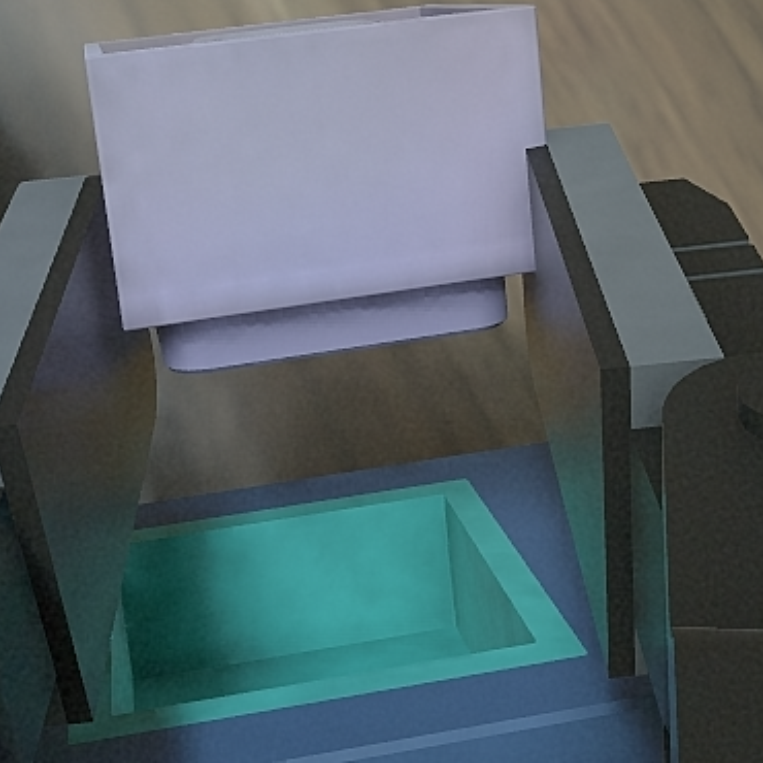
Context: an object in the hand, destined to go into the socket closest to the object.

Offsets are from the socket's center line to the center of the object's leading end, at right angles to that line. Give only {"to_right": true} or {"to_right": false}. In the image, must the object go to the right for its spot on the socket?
{"to_right": false}
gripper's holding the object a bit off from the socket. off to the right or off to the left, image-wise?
to the right
